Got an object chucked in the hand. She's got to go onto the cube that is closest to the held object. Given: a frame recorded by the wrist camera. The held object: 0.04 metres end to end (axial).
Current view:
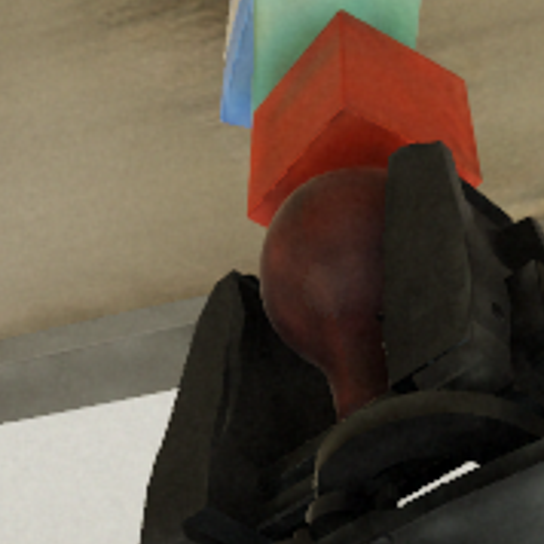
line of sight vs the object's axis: 43 deg

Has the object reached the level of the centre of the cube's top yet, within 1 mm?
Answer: no
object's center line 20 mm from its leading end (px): (364, 322)

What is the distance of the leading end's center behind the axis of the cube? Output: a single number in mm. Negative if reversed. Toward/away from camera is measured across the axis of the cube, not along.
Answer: 2

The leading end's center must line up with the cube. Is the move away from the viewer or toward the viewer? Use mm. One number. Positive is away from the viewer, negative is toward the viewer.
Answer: -2
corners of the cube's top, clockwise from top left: (338, 103), (485, 181), (382, 287), (241, 222)
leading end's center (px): (360, 232)
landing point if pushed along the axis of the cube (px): (359, 209)
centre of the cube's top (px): (361, 201)
